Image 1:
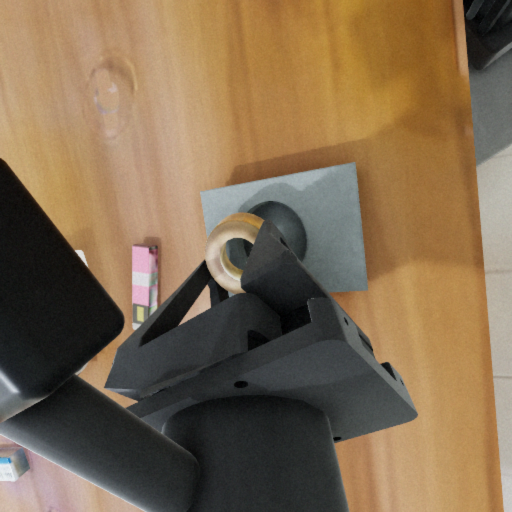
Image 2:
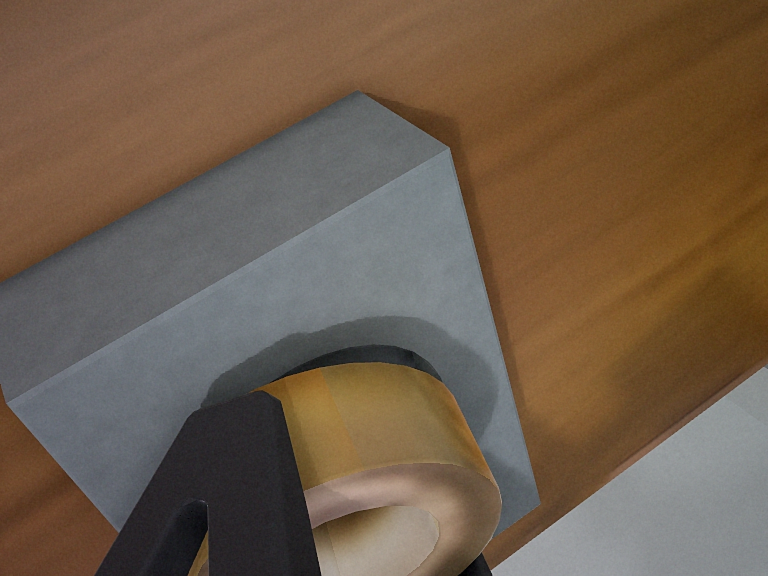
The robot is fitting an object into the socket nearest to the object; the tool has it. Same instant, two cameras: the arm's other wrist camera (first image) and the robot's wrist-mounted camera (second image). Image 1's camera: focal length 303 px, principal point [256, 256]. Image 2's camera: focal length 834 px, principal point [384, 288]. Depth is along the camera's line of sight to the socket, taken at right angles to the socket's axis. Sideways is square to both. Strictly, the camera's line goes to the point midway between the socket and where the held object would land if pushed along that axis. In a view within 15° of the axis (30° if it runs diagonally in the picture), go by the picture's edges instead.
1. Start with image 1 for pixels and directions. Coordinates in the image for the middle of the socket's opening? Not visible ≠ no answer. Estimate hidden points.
[270, 241]
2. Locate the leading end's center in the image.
[244, 250]
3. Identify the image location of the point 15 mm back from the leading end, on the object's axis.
[239, 260]
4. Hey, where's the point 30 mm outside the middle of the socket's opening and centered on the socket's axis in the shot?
[254, 247]
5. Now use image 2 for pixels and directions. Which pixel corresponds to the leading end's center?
[316, 458]
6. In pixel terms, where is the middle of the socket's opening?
[327, 457]
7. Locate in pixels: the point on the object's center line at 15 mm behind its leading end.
[341, 542]
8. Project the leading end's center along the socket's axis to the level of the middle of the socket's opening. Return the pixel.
[288, 418]
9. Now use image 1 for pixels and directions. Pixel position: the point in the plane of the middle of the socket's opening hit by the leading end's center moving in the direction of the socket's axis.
[250, 248]
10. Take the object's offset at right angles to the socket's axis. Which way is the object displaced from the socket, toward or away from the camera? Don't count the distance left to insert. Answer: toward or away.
away
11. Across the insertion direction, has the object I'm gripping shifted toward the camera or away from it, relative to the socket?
It has shifted away from the camera.
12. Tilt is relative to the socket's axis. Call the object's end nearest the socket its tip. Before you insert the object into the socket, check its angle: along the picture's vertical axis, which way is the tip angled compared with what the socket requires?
Up
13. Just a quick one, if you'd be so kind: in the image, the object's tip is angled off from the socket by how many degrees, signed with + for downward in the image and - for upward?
-15°
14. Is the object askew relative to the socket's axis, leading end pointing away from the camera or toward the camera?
away
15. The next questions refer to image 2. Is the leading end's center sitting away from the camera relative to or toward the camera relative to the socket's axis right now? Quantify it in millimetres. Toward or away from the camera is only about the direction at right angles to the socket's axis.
toward, 14 mm
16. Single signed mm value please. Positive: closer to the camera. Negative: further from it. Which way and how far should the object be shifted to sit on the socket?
-14
